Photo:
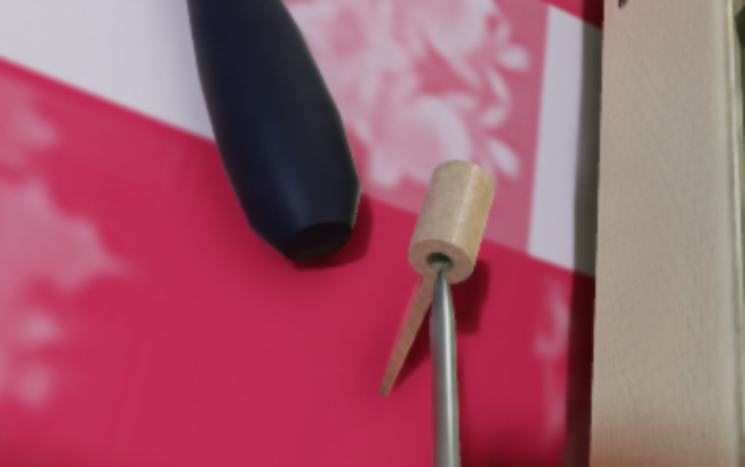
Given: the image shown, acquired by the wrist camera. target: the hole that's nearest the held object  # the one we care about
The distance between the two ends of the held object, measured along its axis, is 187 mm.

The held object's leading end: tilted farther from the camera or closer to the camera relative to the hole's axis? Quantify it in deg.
Farther, 3 deg
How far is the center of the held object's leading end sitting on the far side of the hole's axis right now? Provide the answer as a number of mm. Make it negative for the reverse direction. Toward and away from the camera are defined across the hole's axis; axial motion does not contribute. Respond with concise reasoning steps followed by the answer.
Leading end at [441, 269], hole at [440, 262]
Gap along the axis ≈ 0.2 mm
Pushed straight in, it lands at [441, 268]
Its miss has a component of 6.0 px farther from the camera
Scale that way ≈ 3.26 px/mm
Offset = 6.0 / 3.26 = 1.8 mm
=> +1.8
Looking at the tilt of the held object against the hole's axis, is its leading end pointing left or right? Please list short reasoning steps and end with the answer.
Leading end at [441, 269]
30 mm back along its center line: [444, 406]
If it were straight, that would be at [402, 402]
The difference has a component of 42.0 px right
At about 5.66 px/mm, that's 42.0 / 5.66 = 7.4 mm
Its back end leans asin(7.4 / 30) = 14° that way, so its leading end points left
=> Left
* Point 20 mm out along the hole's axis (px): [414, 348]
